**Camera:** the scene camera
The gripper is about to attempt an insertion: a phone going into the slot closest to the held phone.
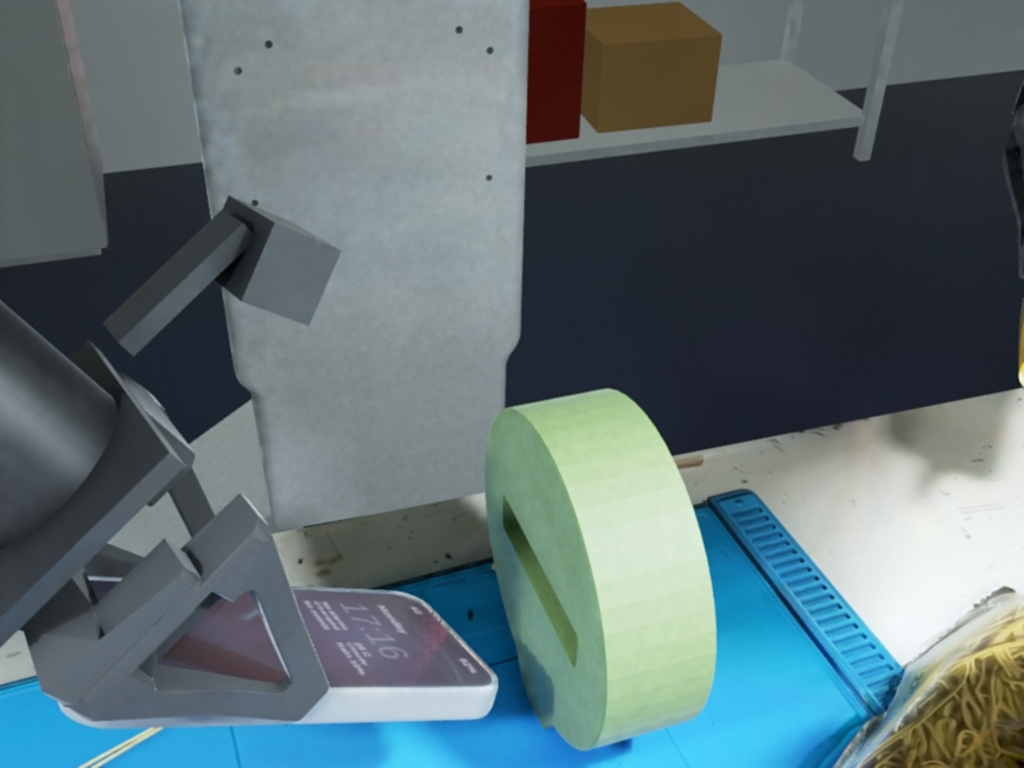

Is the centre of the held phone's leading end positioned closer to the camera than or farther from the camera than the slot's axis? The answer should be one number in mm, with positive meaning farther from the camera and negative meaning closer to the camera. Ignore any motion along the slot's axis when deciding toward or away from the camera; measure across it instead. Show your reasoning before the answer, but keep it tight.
Leading end at [457, 651], slot at [537, 576]
Gap along the axis ≈ 34.3 mm
Pushed straight in, it lands at [543, 629]
Its miss has a component of 6.8 px farther from the camera
Scale that way ≈ 0.69 px/mm
Offset = 6.8 / 0.69 = 9.9 mm
Answer: 9.9
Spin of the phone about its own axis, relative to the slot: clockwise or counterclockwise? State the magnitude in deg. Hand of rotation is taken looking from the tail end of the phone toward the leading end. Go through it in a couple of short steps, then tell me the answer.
Across its leading end, its midline runs from [452, 666] to [462, 636]
Matched to the slot, that would run from [451, 663] to [464, 639]
So it's rolled about 16° counterclockwise
Answer: 16 deg counterclockwise
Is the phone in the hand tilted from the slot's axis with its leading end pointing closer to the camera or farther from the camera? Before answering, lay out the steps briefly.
If it were straight, the phone would be seen about 79° from end-on
It's seen about 57° from end-on
Its tail end leans 79 - 57 = 22° closer to the camera, so its leading end points farther from the camera
Answer: Farther
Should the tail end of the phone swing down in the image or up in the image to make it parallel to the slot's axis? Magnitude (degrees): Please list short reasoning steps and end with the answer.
Leading end at [457, 651]
50 mm back along its center line: [337, 649]
If it were straight, that would be at [325, 685]
The difference has a component of 32.0 px up in the image
At about 2.87 px/mm, that's 32.0 / 2.87 = 11.1 mm
Its tail end leans asin(11.1 / 50) = 13° that way, so its leading end points down in the image
Answer: 13 deg down
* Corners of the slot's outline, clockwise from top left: [502, 492], [578, 637], [575, 672], [502, 525]
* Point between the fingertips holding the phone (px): [268, 645]
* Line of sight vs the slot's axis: 75 deg
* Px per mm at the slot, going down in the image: 2.7
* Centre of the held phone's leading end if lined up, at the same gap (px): [450, 597]
